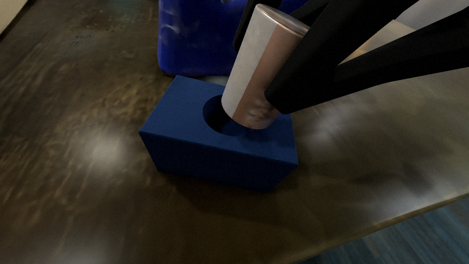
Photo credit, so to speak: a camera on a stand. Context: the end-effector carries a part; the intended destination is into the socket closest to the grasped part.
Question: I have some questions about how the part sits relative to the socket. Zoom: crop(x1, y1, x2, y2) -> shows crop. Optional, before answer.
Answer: crop(140, 0, 360, 220)
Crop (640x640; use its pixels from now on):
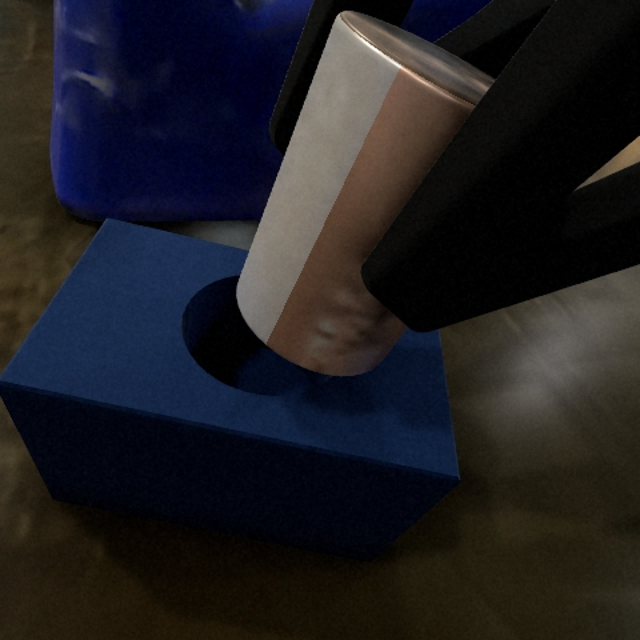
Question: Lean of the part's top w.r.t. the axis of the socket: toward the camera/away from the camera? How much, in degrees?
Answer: Away, 5.9°
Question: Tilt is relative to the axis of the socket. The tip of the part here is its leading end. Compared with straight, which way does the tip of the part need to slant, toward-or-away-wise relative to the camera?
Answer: Away from the camera
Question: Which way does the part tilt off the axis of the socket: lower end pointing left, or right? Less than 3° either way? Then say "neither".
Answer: Left
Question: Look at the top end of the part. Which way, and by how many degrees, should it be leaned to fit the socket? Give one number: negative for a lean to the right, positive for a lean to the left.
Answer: +9.3°
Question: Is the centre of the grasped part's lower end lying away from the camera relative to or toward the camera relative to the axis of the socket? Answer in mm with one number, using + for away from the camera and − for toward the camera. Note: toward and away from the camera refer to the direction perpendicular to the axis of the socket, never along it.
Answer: -4.2
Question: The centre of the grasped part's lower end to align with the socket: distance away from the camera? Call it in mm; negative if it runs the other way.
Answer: +4.2
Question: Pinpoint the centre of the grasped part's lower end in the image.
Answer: (313, 315)
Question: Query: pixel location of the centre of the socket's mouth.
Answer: (265, 328)
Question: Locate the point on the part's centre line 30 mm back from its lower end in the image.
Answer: (419, 122)
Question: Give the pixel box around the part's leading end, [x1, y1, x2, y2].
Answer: [235, 263, 385, 378]
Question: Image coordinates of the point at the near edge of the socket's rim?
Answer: (245, 391)
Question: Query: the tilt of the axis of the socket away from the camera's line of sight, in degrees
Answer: 45.4°
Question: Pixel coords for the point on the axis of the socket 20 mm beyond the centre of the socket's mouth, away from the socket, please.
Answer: (287, 234)
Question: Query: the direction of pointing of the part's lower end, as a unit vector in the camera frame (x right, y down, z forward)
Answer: [-0.35, 0.63, 0.70]
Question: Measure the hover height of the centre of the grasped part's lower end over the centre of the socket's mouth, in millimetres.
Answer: 9.7 mm
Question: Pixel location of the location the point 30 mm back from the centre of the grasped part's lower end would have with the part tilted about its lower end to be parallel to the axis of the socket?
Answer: (379, 116)
